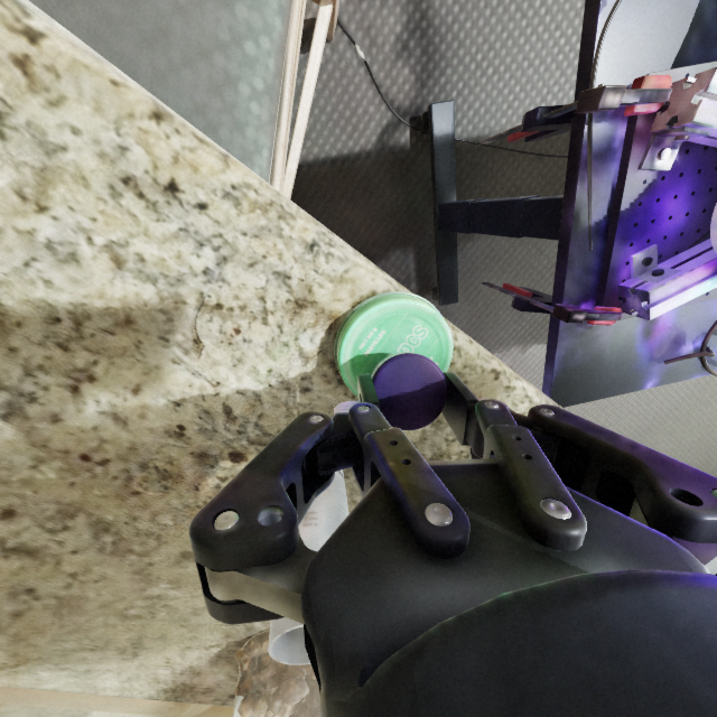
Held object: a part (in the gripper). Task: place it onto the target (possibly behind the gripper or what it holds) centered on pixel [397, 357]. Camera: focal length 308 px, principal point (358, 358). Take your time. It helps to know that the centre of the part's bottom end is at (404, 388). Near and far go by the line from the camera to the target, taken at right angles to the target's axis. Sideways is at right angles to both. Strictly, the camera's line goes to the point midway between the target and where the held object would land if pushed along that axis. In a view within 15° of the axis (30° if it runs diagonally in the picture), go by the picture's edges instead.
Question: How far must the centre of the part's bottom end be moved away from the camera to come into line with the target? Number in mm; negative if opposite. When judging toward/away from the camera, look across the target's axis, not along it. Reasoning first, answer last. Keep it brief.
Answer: Leading end at (404, 388), target at (397, 357)
Gap along the axis ≈ 18.0 mm
Pushed straight on, it lands at (395, 373)
Its miss has a component of 13.0 px away from the camera
Scale that way ≈ 1.45 px/mm
Offset = 13.0 / 1.45 = 9.0 mm
Answer: -9.0
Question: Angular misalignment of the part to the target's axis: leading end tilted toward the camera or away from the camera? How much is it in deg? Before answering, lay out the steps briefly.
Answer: Leading end at (404, 388)
10 mm back along its center line: (407, 391)
If it were straight, that would be at (409, 398)
The difference has a component of 5.8 px toward the camera
At about 1.58 px/mm, that's 5.8 / 1.58 = 3.7 mm
Its tail end leans asin(3.7 / 10) = 22° that way, so its leading end points away from the camera
Answer: 22° away
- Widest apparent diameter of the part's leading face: 73 px
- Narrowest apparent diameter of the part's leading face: 71 px
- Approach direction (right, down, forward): [-0.14, -0.42, 0.90]
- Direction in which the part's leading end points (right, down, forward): [-0.05, -0.06, 1.00]
